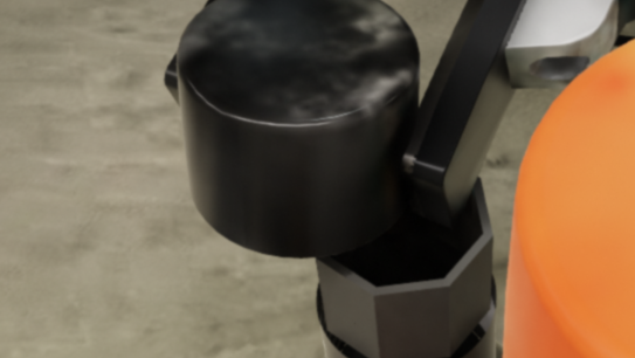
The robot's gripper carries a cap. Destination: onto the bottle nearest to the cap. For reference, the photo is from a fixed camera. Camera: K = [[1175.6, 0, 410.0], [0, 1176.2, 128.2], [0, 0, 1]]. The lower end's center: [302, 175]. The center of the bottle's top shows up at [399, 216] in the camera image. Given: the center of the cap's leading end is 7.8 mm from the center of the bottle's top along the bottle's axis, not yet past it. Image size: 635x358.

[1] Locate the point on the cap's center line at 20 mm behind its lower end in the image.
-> [301, 69]

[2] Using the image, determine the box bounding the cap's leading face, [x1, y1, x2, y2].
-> [188, 100, 414, 260]

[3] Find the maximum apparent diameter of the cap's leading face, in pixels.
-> 225 px

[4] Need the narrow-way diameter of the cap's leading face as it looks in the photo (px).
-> 160 px

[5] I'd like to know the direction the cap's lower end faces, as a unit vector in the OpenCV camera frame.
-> [-0.05, 0.74, 0.67]

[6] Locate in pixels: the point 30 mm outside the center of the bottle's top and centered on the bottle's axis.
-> [391, 81]

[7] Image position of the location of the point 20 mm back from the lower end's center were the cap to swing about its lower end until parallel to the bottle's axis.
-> [287, 83]

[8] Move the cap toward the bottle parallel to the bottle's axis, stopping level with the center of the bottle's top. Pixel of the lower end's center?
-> [307, 206]

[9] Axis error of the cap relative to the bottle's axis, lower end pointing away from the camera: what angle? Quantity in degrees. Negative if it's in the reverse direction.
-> -7

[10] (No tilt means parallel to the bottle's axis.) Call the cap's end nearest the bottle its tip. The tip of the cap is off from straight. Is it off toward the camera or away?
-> toward

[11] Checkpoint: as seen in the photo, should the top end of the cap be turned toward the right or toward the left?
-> left

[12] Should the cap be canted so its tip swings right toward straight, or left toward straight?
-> Right

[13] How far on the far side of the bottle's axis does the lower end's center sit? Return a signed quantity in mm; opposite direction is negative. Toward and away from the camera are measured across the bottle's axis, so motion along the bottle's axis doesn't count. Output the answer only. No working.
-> +3.9

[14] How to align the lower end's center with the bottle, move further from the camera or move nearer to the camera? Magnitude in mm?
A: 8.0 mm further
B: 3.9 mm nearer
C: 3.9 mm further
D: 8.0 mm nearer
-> B
